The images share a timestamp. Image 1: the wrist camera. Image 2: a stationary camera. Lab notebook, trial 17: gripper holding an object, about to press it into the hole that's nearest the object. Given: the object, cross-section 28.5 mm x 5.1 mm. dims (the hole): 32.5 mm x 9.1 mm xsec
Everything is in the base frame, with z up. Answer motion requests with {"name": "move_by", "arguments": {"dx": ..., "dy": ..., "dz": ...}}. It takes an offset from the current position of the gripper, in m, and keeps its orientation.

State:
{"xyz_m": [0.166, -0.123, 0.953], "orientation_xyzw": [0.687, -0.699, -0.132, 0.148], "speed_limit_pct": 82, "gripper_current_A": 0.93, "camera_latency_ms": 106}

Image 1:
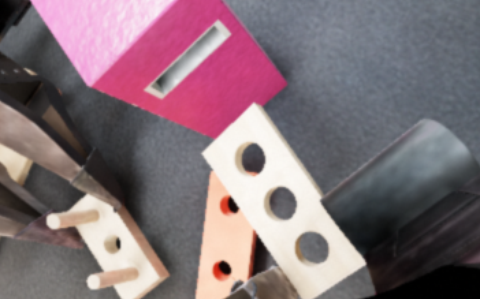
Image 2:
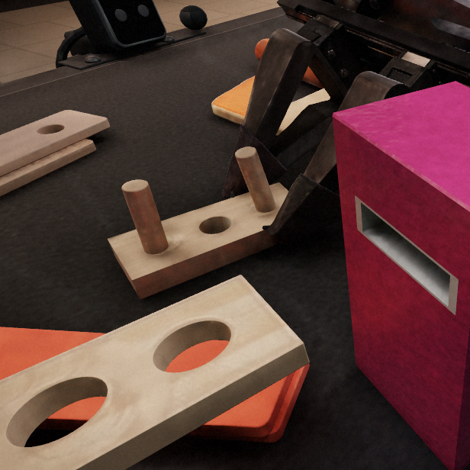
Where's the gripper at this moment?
[0.166, -0.123, 0.953]
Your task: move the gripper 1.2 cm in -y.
{"name": "move_by", "arguments": {"dx": 0.000, "dy": -0.012, "dz": 0.000}}
